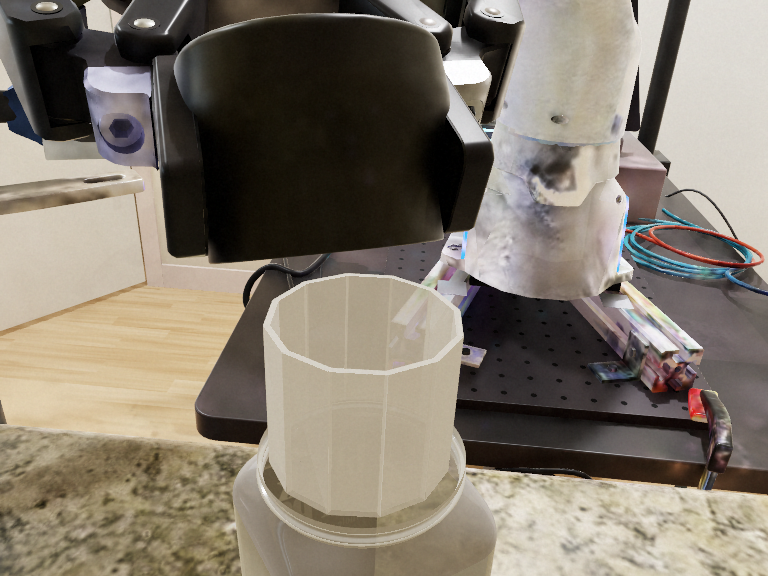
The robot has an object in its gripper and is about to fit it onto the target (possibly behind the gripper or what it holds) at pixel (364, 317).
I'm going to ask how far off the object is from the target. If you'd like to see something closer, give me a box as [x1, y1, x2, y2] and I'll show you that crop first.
[130, 0, 590, 460]
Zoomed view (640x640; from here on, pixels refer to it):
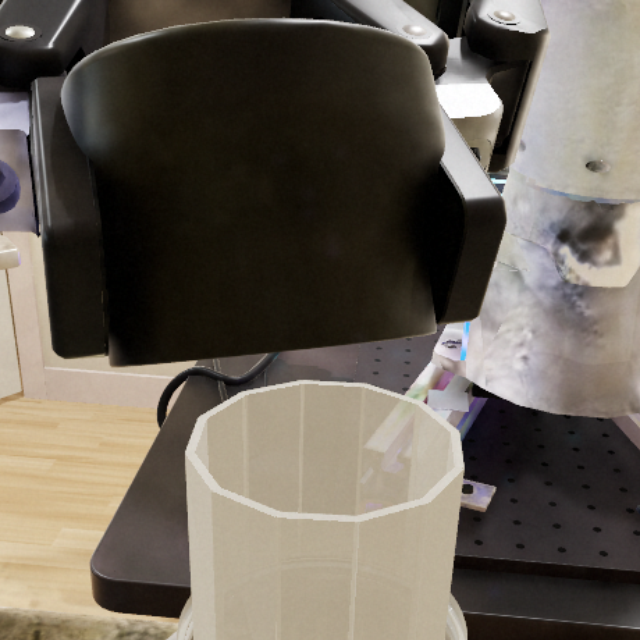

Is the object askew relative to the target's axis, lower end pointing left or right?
Right

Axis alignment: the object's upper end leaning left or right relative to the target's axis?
Left

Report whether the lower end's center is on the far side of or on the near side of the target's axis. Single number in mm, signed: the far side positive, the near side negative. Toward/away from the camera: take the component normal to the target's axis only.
+2.9

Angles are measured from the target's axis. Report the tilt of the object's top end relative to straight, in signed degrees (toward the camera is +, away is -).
-23.7°

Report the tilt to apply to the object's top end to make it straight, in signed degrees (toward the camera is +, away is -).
+23.7°

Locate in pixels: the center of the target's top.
(326, 442)

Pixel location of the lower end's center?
(275, 351)

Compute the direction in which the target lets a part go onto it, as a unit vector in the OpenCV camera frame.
[-0.04, 0.88, 0.46]

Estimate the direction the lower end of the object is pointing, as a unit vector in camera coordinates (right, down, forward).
[0.10, 0.99, 0.08]

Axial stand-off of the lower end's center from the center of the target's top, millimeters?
13.4 mm

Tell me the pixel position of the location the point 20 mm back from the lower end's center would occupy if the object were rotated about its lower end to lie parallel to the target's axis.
(276, 217)

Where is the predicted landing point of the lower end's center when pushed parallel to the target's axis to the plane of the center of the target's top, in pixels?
(275, 431)
